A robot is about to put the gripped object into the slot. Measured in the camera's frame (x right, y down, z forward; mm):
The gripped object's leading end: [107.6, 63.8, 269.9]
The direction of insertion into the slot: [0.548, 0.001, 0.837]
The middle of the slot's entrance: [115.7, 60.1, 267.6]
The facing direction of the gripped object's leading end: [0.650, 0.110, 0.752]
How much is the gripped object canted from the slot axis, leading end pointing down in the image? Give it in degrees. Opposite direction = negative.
6

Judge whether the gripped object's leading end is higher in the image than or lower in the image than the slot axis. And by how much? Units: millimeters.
lower, 3.7 mm

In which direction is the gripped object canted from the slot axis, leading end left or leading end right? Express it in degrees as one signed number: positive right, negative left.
8

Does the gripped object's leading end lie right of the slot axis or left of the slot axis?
left
